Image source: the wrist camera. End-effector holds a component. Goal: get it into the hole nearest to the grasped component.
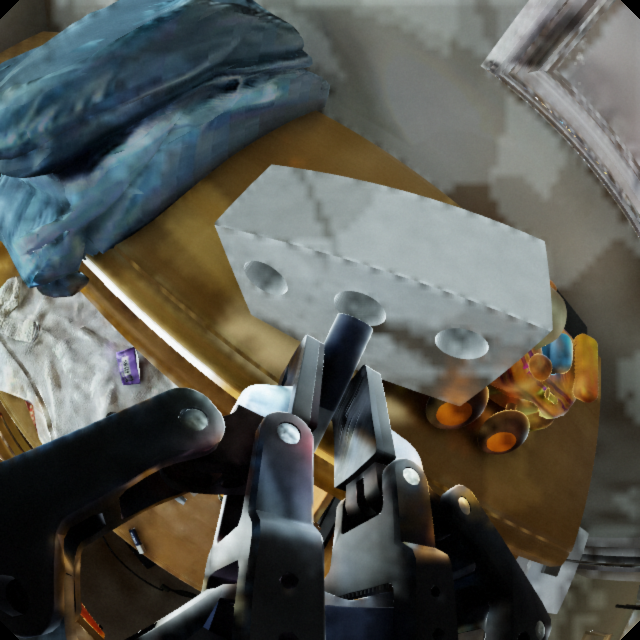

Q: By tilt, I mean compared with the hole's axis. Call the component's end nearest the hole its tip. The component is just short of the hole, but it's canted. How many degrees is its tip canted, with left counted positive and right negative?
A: -2°
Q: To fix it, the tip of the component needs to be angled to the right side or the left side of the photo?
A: It needs to be angled to the left side.
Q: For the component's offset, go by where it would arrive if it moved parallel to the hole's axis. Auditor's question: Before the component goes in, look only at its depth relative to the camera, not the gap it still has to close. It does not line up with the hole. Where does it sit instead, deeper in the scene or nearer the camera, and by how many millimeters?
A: Deeper in the scene, 2.3 mm
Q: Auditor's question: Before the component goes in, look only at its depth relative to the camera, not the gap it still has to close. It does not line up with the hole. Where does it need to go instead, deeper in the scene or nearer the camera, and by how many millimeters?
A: Nearer the camera, 2.3 mm
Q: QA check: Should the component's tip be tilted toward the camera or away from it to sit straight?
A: The tip should be tilted 19° away from the camera.
